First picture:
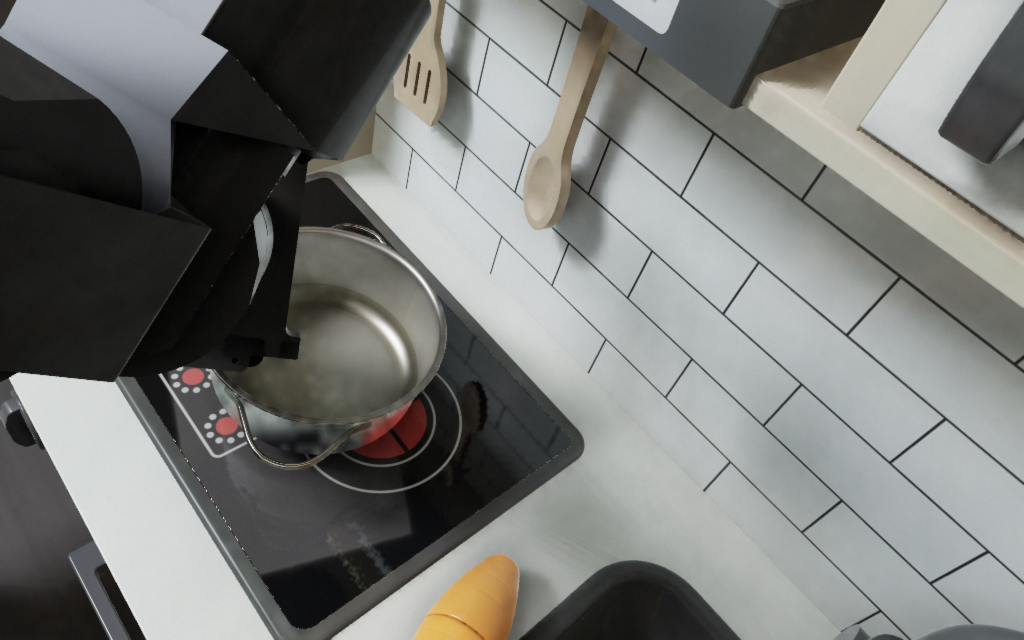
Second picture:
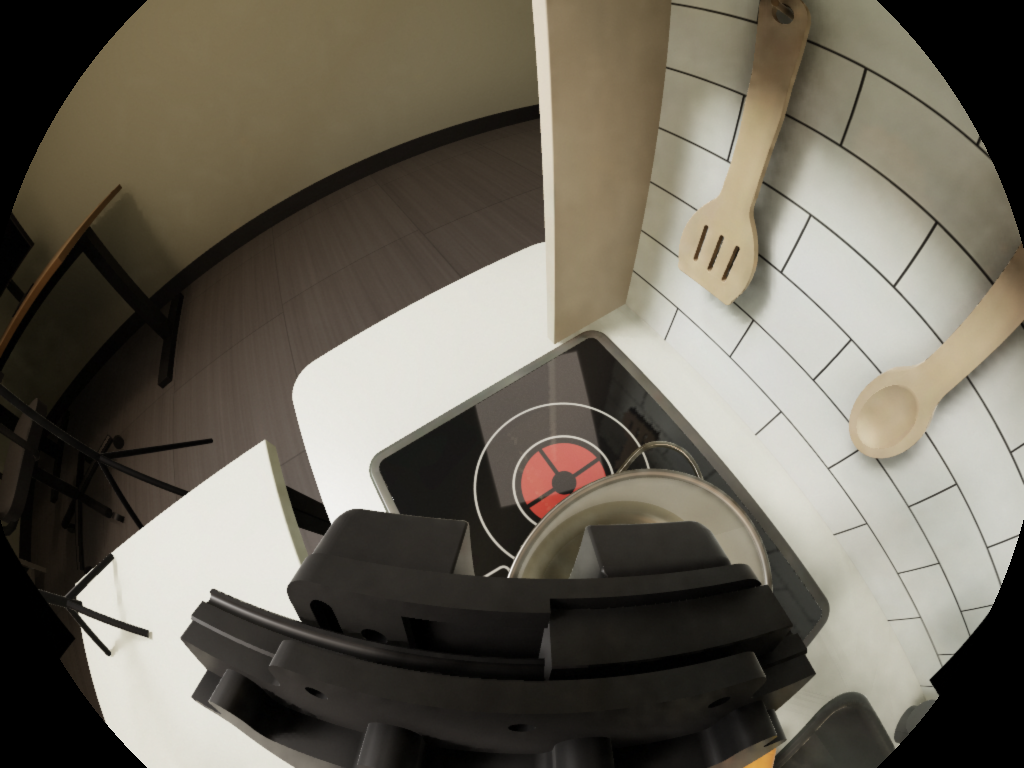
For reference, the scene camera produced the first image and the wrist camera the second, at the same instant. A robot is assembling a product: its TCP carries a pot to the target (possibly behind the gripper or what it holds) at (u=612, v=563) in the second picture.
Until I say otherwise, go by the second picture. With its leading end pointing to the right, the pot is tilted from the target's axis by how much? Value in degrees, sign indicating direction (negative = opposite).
-5
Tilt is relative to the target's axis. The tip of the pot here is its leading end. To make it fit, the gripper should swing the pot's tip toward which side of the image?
Right
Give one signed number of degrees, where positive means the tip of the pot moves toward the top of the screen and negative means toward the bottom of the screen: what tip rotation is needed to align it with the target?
-3
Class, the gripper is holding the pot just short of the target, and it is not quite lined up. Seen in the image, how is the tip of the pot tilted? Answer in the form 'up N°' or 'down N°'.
up 3°
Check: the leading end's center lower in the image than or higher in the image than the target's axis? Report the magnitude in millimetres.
Lower, 21.7 mm
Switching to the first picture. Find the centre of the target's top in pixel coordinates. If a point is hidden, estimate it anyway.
[316, 351]
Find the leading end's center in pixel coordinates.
[317, 372]
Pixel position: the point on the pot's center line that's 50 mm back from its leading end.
[327, 318]
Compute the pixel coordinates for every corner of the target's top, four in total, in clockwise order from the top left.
[59, 260], [327, 175], [575, 442], [298, 639]
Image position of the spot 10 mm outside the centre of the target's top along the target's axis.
[316, 340]
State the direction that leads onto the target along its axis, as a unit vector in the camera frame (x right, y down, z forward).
[-0.22, 0.64, 0.74]
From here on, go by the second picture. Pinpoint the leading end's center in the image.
[618, 601]
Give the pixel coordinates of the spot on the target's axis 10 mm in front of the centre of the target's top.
[615, 562]
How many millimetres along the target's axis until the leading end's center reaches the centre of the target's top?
9.8 mm
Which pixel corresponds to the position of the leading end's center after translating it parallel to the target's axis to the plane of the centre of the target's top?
[615, 600]
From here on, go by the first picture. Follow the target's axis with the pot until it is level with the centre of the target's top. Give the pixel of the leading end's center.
[316, 382]
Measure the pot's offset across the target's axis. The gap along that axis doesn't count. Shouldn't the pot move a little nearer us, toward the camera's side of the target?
No
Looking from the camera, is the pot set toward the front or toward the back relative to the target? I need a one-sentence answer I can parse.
It is set toward the front.
